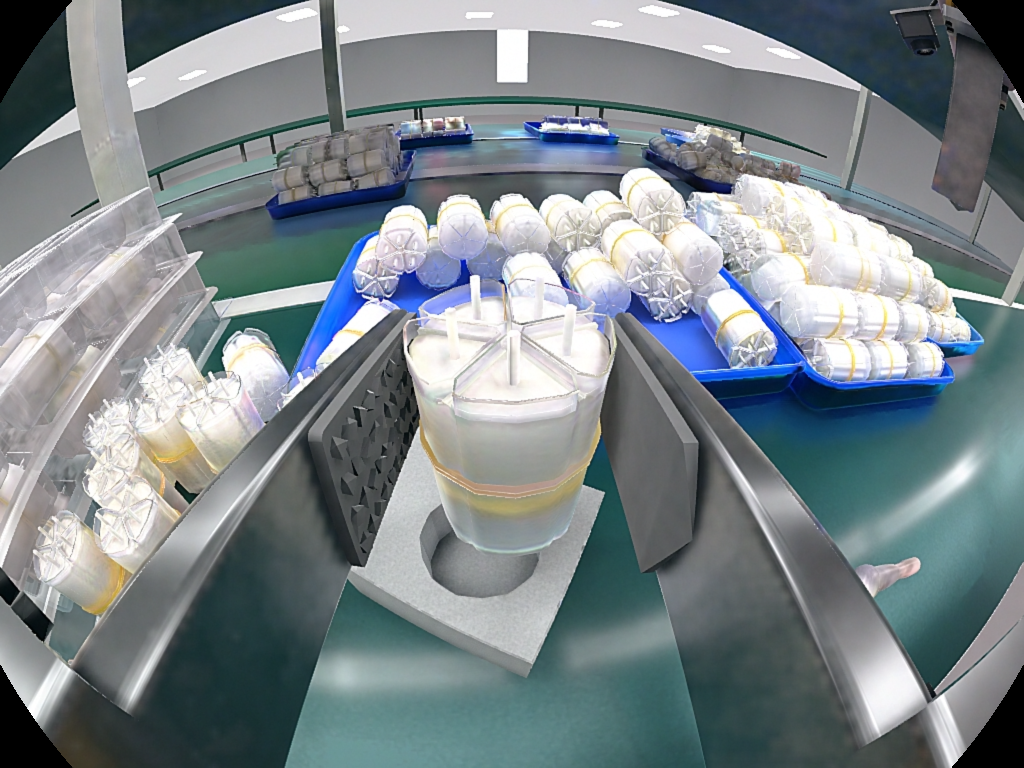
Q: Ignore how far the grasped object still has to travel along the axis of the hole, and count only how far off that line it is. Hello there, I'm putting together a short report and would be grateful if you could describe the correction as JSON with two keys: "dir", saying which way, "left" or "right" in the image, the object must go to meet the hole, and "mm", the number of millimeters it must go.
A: {"dir": "left", "mm": 10}

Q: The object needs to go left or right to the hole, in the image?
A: Left

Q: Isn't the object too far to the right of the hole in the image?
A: Yes

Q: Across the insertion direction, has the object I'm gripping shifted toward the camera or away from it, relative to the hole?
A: It has shifted away from the camera.

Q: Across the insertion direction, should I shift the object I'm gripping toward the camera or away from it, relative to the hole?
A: I should shift it toward the camera.
